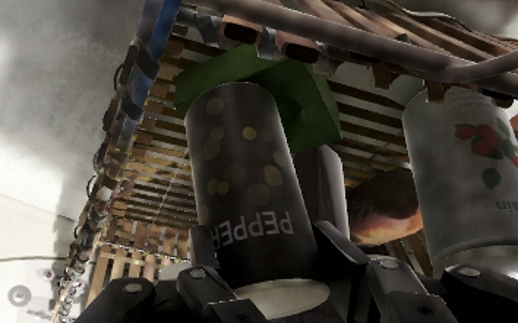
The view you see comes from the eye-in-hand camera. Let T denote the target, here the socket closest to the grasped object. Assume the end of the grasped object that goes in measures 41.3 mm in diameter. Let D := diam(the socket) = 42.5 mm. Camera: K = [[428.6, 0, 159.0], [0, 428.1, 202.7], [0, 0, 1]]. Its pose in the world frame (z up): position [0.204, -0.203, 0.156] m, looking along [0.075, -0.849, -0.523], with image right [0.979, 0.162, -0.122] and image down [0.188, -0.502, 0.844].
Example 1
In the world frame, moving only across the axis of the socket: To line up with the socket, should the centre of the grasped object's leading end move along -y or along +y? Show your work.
Move right ≈ 14.8 mm, along [0.95, 0.31, 0.00]
Move to the far side ≈ 17.2 mm, along [0.31, -0.95, 0.00]
y: 14.8 × 0.31 + 17.2 × -0.95 = -11.8 mm
=> -y
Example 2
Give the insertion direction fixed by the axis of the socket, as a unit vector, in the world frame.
[0.00, 0.00, -1.00]
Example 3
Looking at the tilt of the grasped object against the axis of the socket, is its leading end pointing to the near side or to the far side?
near side
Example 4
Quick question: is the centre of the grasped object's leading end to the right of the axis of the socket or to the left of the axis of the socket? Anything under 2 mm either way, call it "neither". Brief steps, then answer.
Leading end at (228, 112), socket at (260, 123)
Gap along the axis ≈ 9.1 mm
Pushed straight in, it lands at (229, 98)
Its miss has a component of 31.5 px left
Scale that way ≈ 2.12 px/mm
Offset = 31.5 / 2.12 = 14.9 mm
=> left
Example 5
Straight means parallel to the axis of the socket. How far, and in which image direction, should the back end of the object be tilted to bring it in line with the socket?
12° to the left
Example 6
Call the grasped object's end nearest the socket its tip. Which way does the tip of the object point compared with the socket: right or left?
Left
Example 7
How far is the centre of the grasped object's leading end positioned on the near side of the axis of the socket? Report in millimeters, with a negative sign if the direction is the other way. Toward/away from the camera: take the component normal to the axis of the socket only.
17.2
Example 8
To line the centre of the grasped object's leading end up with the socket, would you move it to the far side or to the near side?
far side
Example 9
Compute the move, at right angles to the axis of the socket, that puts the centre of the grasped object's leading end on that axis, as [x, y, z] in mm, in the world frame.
[19.4, -11.8, 0.0]
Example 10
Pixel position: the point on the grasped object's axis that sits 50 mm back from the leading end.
(250, 207)
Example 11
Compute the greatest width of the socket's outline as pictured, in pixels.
88 px
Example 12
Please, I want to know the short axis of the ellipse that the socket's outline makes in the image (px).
58 px
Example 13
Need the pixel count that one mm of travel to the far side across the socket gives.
1.4
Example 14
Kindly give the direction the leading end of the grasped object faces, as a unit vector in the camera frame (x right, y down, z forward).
[-0.09, -0.86, 0.50]
